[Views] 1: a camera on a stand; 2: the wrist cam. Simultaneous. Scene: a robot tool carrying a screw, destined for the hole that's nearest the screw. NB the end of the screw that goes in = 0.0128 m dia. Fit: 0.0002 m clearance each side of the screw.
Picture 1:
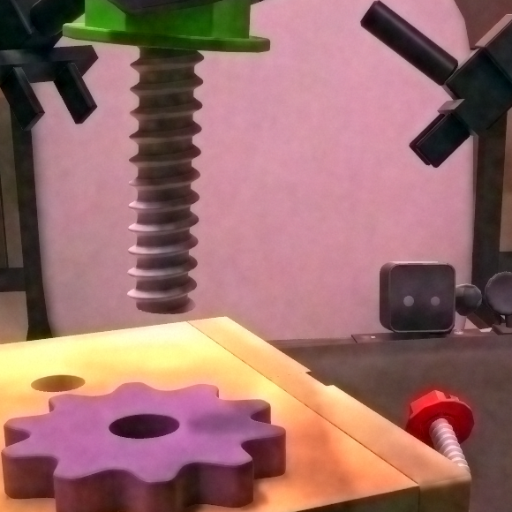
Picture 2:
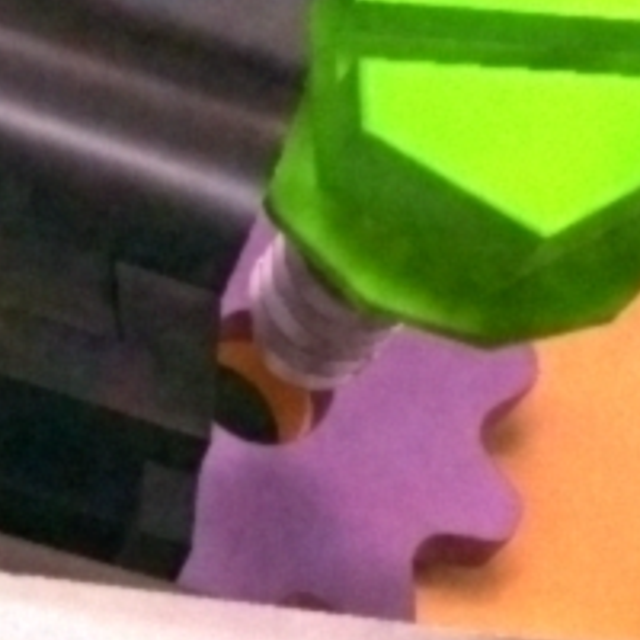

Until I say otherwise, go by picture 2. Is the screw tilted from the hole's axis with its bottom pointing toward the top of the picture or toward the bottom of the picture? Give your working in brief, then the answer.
Bottom at (310, 328)
50 mm back along its center line: (495, 102)
If it were straight, that would be at (484, 60)
The difference has a component of 40.9 px toward the bottom of the picture
At about 12.92 px/mm, that's 40.9 / 12.92 = 3.2 mm
Its upper end leans asin(3.2 / 50) = 4° that way, so its bottom points toward the top of the picture
=> up

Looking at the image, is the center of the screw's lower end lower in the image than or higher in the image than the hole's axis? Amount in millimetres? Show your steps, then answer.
Bottom at (310, 328), hole at (263, 375)
Gap along the axis ≈ 23.7 mm
Pushed straight in, it lands at (248, 424)
Its miss has a component of 50.6 px toward the bottom of the picture
Scale that way ≈ 10.23 px/mm
Offset = 50.6 / 10.23 = 4.9 mm
=> lower, 4.9 mm
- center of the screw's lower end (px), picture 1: (164, 307)
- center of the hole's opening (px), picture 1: (144, 425)
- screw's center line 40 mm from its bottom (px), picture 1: (170, 83)
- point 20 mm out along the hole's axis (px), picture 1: (139, 325)
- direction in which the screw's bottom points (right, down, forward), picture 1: [-0.08, 0.94, 0.33]
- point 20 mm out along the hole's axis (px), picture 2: (316, 292)
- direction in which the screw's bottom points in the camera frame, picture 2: [-0.23, 0.36, 0.90]
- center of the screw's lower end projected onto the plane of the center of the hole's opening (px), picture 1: (170, 427)
